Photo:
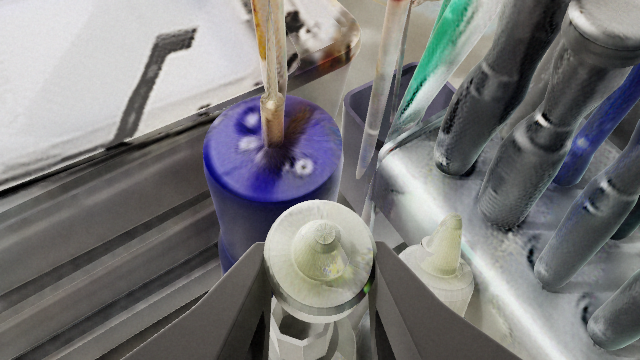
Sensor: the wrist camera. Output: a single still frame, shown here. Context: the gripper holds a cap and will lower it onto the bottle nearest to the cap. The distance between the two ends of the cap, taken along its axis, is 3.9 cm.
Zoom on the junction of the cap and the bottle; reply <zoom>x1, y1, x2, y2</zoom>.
<zoom>140, 50, 450, 360</zoom>
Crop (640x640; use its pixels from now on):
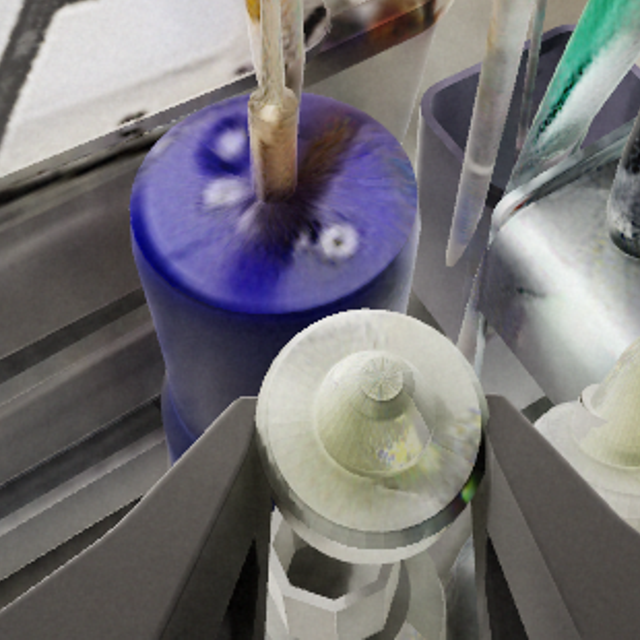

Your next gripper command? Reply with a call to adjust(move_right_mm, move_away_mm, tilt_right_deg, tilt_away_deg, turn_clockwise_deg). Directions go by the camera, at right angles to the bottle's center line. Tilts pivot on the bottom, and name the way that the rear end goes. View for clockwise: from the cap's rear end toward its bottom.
adjust(-4.4, -0.4, 0, 14, 0)

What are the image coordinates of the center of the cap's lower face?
(366, 460)

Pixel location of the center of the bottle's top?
(331, 541)

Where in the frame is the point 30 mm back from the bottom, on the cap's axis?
(370, 398)

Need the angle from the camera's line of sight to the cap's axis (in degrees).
10°

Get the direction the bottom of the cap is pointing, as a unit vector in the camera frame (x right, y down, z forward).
[-0.01, 0.34, 0.94]

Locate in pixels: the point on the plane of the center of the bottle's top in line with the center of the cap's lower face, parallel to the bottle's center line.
(365, 537)
